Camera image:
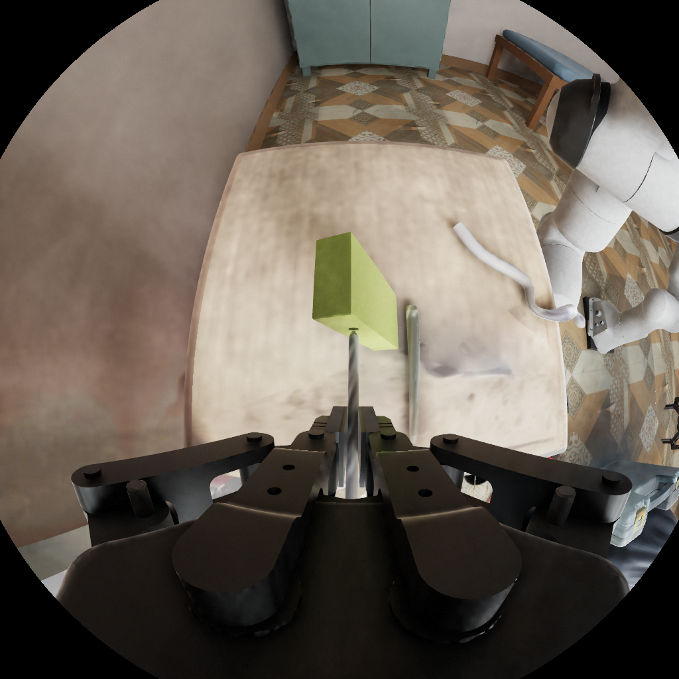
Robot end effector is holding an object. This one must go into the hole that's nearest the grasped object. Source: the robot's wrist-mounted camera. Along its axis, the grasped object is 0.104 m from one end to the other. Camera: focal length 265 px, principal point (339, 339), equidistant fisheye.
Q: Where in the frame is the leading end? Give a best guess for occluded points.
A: (353, 331)

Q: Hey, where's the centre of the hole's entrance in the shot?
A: (353, 329)

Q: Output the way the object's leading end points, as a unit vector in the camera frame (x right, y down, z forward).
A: [0.03, -0.90, 0.44]

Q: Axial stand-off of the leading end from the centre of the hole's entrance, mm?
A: 1.3 mm

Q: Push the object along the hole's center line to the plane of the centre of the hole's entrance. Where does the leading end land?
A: (353, 329)

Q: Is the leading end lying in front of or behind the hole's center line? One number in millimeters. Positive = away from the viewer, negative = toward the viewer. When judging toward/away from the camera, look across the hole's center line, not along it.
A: 0.2

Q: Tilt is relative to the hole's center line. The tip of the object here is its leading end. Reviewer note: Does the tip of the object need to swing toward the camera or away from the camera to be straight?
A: The tip needs to swing 15° toward the camera.

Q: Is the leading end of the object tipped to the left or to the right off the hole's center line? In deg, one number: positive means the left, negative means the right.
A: 0
